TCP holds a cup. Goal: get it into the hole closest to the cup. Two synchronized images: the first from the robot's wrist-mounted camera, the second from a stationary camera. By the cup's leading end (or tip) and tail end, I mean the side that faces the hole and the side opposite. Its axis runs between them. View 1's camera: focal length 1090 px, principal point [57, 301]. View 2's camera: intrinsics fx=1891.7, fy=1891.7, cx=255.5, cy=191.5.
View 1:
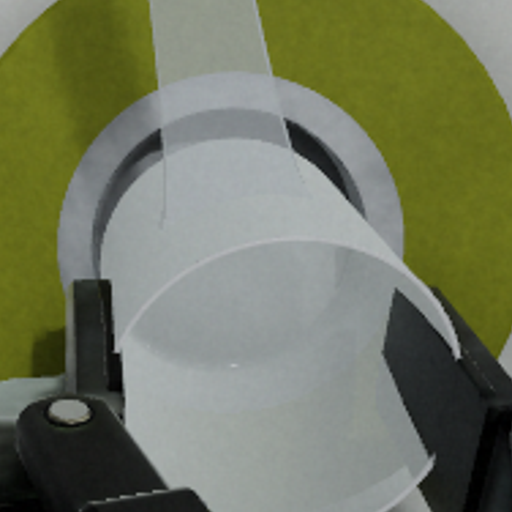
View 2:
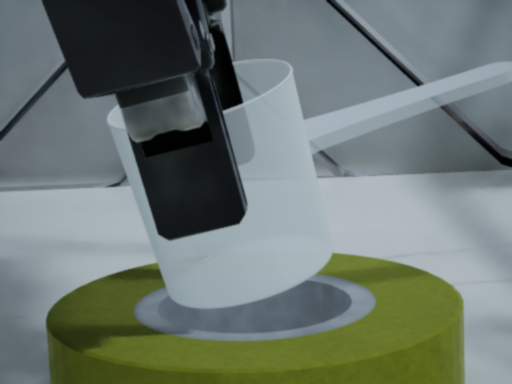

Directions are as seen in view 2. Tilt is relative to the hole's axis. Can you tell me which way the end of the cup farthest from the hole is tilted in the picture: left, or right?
Left
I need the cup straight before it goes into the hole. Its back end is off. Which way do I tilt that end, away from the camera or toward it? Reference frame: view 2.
Away from the camera.
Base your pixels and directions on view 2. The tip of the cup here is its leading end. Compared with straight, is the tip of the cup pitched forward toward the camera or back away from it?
The tip is pitched back away from the camera.
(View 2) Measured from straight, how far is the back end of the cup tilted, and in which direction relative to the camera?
5°, toward the camera
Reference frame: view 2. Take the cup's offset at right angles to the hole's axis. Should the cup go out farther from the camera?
No
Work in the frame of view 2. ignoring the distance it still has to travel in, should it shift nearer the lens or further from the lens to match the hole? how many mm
nearer the lens, 1.1 mm
